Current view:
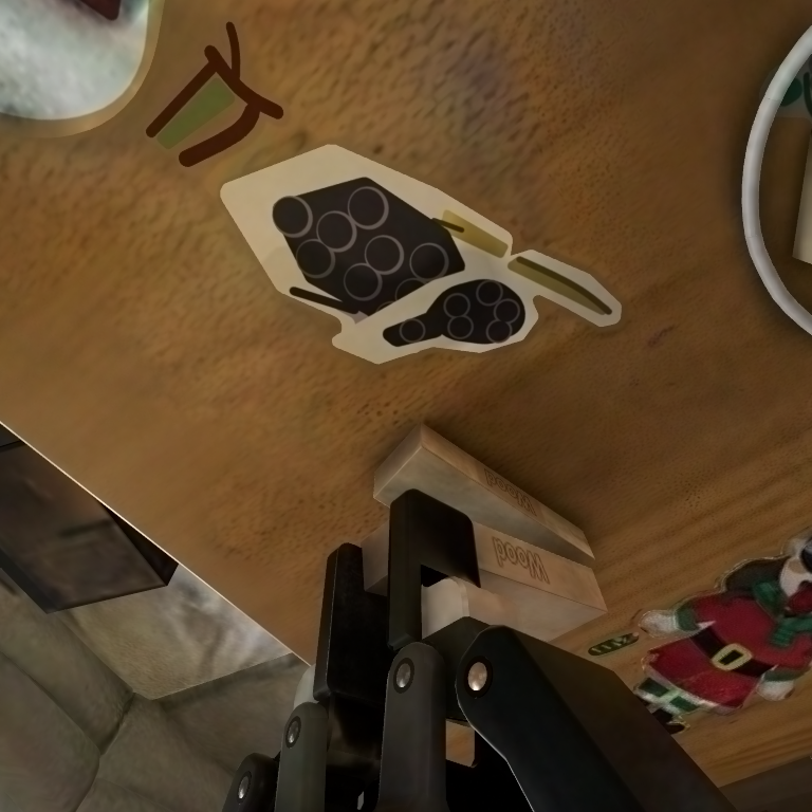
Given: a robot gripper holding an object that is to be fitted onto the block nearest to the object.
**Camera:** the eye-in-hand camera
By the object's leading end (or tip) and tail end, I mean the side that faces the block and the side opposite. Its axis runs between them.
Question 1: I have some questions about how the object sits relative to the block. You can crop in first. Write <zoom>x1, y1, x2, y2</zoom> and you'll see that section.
<zoom>290, 340, 690, 740</zoom>
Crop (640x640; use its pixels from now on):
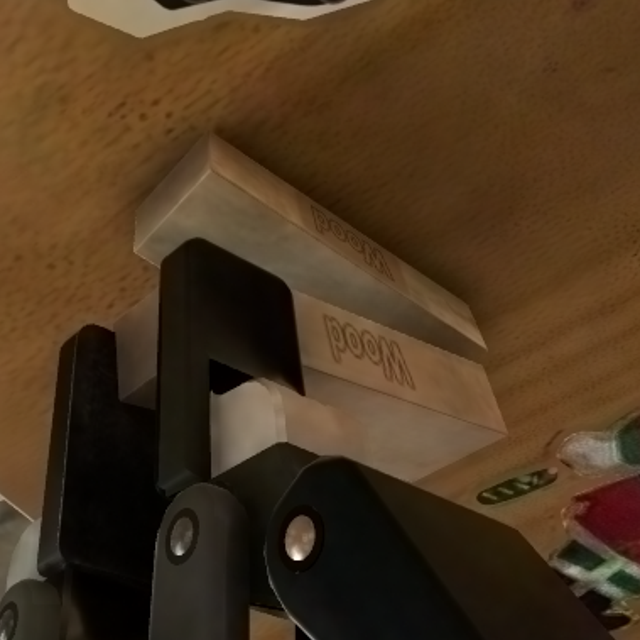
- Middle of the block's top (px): (317, 303)
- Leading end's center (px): (312, 345)
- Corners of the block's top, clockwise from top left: (209, 166), (491, 350), (407, 418), (129, 253)
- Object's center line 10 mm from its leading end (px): (323, 396)
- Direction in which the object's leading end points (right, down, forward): [-0.11, -0.71, 0.70]
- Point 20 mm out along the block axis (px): (333, 378)
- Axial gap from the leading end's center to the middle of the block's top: 13.9 mm
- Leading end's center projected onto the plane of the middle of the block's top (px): (302, 295)
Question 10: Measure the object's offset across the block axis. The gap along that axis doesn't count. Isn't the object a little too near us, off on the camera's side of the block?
Yes
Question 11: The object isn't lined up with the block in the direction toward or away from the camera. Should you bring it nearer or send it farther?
Farther
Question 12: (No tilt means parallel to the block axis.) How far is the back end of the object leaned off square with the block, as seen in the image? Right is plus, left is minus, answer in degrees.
2°
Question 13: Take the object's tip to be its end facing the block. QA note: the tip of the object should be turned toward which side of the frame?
Right
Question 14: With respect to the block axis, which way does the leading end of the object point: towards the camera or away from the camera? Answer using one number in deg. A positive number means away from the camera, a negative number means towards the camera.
-18
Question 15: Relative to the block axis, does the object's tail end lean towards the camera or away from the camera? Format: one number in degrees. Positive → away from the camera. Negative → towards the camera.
+18
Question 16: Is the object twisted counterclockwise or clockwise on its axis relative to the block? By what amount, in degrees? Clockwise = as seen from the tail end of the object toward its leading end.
1° clockwise
